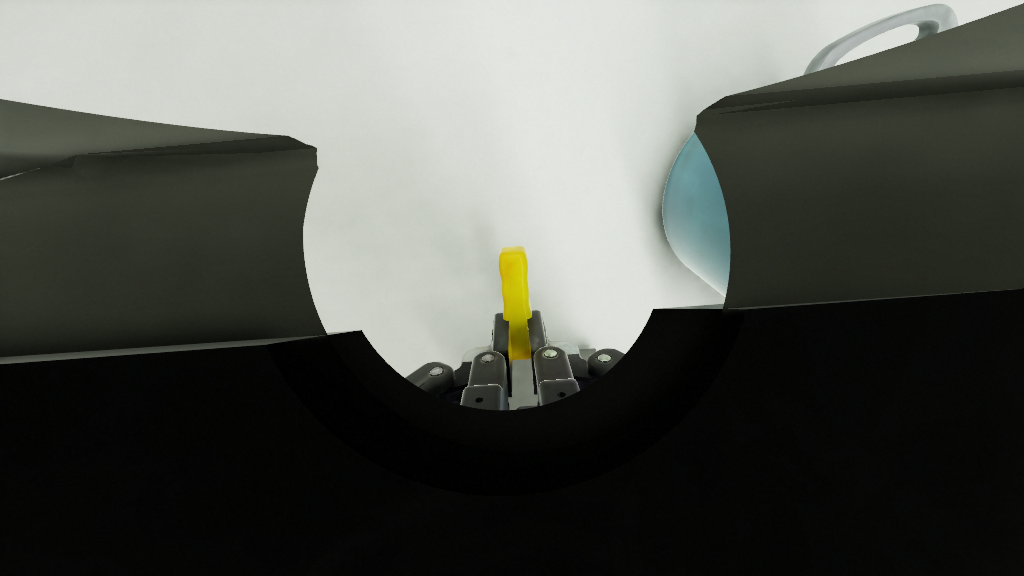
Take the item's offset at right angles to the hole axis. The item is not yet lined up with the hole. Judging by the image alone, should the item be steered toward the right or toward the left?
Toward the right

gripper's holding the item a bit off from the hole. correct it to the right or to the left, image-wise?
to the right

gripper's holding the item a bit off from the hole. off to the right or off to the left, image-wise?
to the left

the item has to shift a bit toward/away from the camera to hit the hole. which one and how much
toward, 3.5 mm
